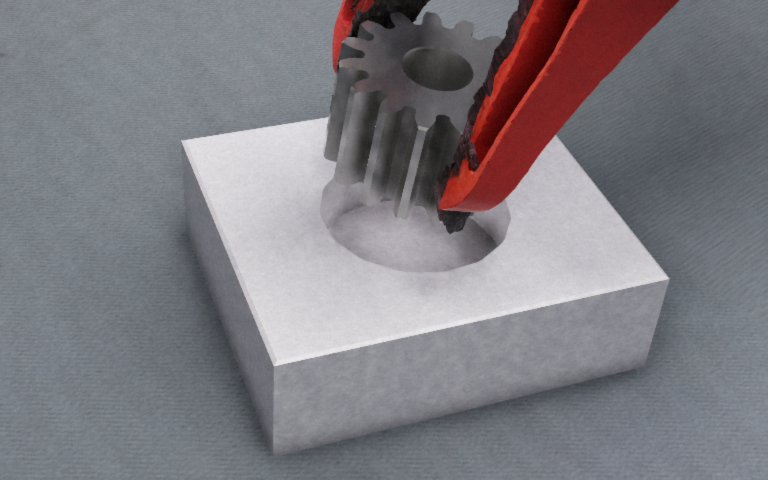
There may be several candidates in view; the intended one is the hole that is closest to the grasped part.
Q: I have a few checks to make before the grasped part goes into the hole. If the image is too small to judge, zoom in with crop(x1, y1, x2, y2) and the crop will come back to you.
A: crop(200, 0, 560, 360)
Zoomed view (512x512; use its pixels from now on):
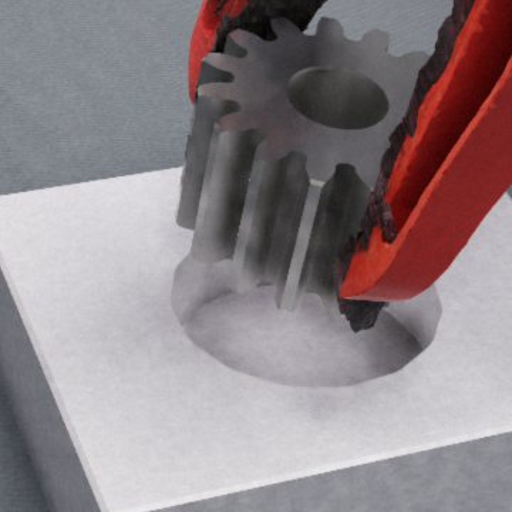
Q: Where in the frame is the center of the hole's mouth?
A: (306, 296)
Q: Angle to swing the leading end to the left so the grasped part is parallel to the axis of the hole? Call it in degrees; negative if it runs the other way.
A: -6
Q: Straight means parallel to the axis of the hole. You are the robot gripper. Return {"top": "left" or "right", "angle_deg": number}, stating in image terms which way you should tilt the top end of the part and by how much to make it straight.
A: {"top": "left", "angle_deg": 6}
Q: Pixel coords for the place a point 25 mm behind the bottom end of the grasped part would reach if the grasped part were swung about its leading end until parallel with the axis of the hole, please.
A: (319, 92)
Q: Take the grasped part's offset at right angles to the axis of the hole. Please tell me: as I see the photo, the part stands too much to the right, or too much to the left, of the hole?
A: Too much to the left
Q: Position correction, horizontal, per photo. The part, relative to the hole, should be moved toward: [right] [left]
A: Right
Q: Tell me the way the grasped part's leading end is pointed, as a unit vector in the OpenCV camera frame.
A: [-0.17, 0.71, 0.69]
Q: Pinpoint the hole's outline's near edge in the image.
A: (297, 387)
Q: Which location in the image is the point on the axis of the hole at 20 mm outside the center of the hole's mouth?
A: (316, 199)
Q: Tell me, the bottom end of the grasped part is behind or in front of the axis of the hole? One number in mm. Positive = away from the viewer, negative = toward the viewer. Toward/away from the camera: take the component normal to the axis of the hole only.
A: -2
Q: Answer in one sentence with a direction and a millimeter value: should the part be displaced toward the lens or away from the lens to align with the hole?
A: It should be displaced 2 mm away from the lens.
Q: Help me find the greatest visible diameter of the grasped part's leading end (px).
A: 264 px
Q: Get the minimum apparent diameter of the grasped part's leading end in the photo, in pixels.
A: 169 px
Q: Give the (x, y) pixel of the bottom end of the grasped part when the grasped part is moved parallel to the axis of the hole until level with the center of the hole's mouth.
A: (298, 304)
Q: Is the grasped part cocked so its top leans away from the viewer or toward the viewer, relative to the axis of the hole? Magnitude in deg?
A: toward, 3°
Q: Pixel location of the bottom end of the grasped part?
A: (306, 225)
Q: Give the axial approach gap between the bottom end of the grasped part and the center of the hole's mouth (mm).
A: 16 mm
